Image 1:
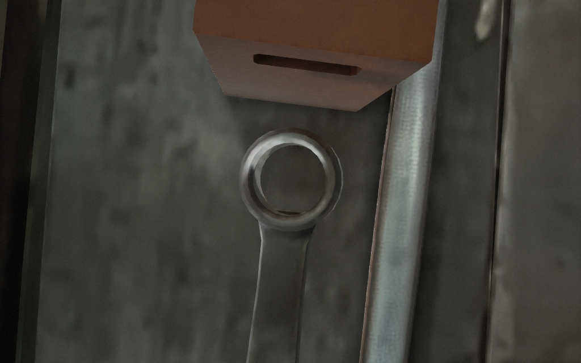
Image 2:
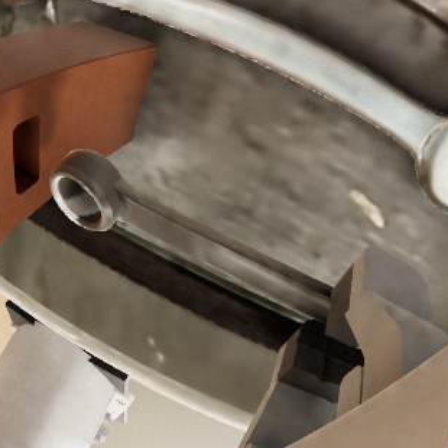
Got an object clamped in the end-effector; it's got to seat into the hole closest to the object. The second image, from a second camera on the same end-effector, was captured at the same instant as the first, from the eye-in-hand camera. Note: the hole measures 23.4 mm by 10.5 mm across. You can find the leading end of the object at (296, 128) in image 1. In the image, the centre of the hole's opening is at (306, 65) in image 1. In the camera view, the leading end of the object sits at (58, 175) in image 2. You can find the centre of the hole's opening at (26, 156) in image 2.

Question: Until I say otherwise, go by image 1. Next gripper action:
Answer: Roll the object 12° clockwise, as seen from its back end. Then guide it straight in.
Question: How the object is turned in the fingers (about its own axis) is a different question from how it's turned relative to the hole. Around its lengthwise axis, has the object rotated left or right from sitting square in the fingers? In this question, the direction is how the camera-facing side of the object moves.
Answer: left
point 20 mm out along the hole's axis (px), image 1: (295, 156)
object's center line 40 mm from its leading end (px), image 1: (277, 309)
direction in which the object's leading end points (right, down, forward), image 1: [0.10, -0.99, -0.02]
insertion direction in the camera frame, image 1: [0.12, -0.99, -0.01]
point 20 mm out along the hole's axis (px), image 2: (73, 182)
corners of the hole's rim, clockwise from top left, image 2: (12, 127), (40, 113), (39, 180), (16, 197)
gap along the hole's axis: 14.1 mm
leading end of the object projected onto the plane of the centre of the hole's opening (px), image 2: (26, 157)
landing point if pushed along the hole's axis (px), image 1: (304, 64)
